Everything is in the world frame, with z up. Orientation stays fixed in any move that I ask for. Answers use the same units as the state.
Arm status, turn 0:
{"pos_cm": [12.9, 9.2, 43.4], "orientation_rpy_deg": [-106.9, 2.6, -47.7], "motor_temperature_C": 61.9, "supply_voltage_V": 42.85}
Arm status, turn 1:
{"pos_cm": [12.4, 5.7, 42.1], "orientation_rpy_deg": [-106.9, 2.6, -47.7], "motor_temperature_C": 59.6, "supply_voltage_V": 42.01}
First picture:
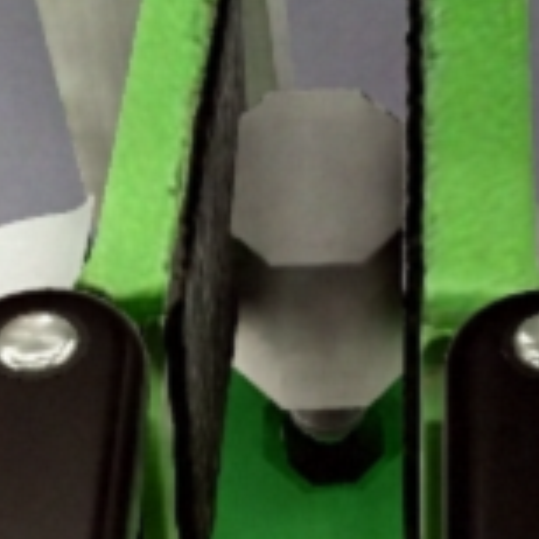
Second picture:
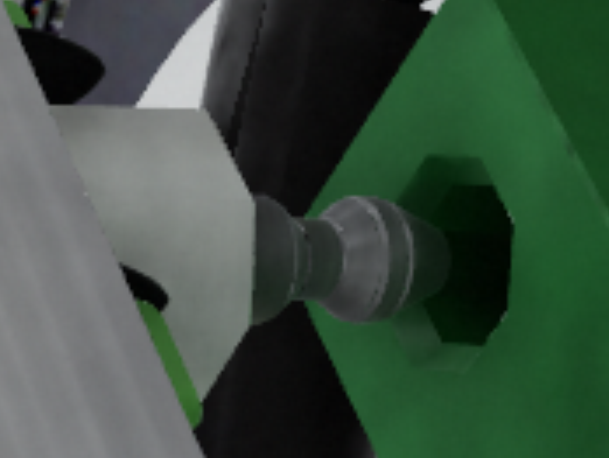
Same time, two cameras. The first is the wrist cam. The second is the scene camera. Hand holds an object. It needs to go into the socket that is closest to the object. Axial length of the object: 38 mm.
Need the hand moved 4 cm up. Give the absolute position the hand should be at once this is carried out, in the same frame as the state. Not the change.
[12.4, 5.7, 46.1]
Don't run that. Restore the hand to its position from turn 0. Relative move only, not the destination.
[0.5, 3.5, 1.3]
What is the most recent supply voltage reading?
42.01 V
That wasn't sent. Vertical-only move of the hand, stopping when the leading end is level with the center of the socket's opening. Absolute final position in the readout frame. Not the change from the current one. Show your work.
Now at [12.4, 5.7, 42.1]
Move by [0.0, 0.0, -0.1]
x: 12.4 + 0.0 = 12.4
y: 5.7 + 0.0 = 5.7
z: 42.1 - 0.1 = 42.0
Answer: [12.4, 5.7, 42.0]
